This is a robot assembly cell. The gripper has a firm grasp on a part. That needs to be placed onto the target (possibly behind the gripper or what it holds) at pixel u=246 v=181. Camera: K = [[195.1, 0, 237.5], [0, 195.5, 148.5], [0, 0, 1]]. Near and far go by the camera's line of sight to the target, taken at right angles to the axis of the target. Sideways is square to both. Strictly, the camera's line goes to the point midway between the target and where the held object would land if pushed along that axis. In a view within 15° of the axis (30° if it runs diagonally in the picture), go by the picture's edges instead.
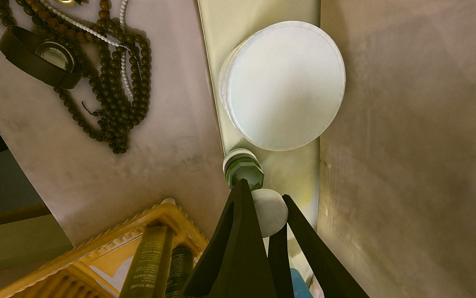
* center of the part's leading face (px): (259, 209)
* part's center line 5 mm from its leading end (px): (261, 215)
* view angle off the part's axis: 44°
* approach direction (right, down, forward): [-0.18, -0.37, 0.91]
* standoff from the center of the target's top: 23.5 mm
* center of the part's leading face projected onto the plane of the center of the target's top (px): (250, 189)
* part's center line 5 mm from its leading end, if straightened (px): (261, 214)
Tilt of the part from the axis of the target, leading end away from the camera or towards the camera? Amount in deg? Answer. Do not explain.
towards, 2°
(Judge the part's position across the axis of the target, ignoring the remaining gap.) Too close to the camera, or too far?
Too far.
